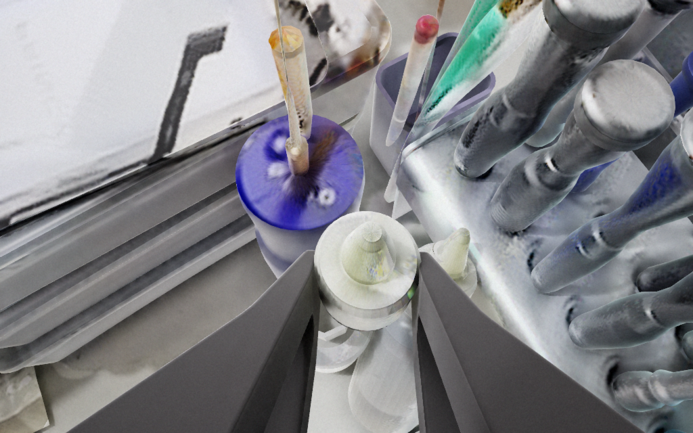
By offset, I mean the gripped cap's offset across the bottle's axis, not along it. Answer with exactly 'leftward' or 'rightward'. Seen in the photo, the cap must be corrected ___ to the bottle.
leftward
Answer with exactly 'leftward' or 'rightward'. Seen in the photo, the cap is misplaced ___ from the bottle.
rightward
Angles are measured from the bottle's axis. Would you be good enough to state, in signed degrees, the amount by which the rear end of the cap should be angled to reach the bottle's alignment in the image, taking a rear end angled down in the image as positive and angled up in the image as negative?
+5°
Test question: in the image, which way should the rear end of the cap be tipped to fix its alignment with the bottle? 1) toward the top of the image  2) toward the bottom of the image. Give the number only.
2
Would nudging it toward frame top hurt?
Yes
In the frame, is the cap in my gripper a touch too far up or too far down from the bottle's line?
up
